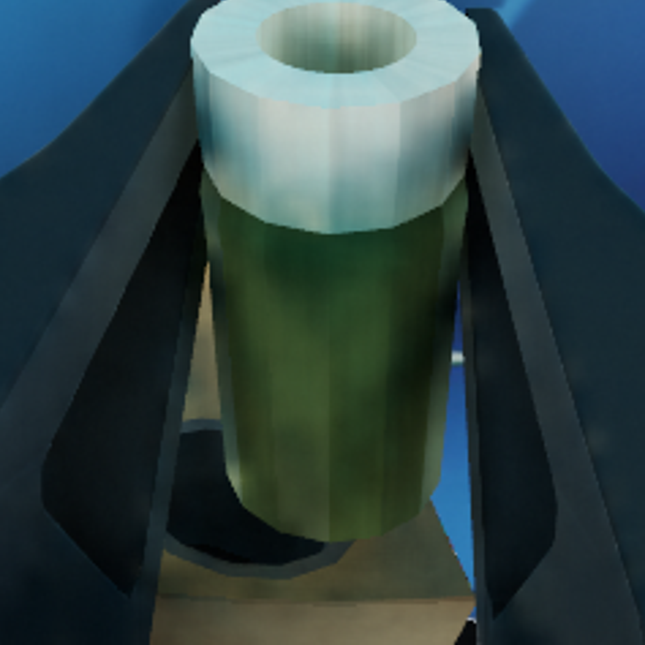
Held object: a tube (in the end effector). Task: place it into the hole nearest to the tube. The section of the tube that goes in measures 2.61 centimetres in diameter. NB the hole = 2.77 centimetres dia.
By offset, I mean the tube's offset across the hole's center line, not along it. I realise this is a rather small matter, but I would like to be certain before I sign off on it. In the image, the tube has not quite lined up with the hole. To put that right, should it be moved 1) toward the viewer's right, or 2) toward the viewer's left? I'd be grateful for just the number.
2

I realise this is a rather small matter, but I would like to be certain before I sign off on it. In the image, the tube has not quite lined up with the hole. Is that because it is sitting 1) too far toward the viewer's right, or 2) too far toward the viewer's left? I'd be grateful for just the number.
1

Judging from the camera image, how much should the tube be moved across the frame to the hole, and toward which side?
9.8 mm toward the left

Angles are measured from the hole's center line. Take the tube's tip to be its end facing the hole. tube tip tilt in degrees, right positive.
12.0

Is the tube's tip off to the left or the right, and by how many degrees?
The right, 12.0°

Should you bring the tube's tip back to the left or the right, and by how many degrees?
The left, 12.0°

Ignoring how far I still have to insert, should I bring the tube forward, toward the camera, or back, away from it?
I should bring it back.

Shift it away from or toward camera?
Away

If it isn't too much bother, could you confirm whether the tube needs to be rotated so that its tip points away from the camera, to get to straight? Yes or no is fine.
No
